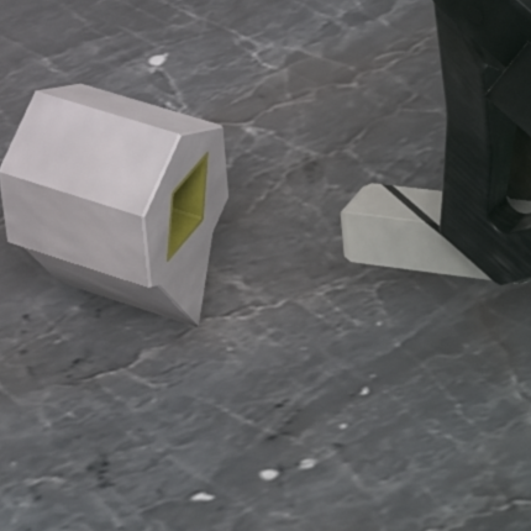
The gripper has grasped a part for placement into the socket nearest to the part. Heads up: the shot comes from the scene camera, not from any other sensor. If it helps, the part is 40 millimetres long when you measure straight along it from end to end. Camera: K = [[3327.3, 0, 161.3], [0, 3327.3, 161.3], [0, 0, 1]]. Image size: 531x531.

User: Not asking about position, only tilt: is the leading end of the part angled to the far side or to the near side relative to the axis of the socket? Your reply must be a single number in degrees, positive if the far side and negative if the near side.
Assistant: 9.9

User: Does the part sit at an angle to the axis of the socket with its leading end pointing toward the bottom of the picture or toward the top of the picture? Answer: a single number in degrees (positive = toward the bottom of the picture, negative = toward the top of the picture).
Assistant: 8.5

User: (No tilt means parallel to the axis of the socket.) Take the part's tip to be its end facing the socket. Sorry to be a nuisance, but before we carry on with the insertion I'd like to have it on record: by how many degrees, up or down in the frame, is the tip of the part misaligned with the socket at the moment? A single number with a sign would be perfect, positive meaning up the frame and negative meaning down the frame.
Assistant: -8.5°

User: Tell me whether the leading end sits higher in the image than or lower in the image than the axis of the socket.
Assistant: higher

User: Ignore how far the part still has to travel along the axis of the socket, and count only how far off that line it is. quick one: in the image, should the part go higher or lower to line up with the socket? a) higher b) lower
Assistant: b
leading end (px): (352,221)
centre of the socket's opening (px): (187,206)
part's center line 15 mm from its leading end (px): (421,229)
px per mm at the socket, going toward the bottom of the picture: 5.3
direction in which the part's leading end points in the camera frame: [-0.81, -0.09, 0.58]
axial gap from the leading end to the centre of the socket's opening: 33.0 mm
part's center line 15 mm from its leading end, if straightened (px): (425,243)
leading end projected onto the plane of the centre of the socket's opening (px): (199,174)
